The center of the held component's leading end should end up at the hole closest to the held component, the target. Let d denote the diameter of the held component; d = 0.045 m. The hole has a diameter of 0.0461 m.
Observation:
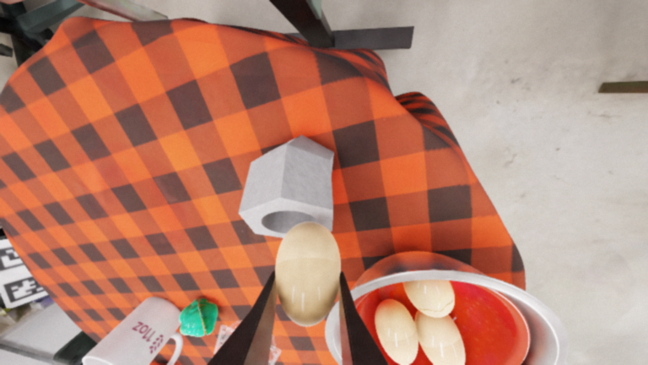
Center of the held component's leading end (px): (309, 223)
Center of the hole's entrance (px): (290, 223)
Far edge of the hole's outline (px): (290, 233)
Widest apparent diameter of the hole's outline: 57 px
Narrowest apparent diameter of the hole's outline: 23 px
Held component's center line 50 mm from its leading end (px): (307, 297)
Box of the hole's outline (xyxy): [261, 210, 317, 233]
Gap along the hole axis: 3.8 mm
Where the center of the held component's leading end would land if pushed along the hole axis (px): (309, 219)

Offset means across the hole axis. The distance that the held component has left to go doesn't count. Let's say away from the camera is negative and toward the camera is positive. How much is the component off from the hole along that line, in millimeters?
+9.6 mm

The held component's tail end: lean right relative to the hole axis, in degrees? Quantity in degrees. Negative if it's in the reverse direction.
0
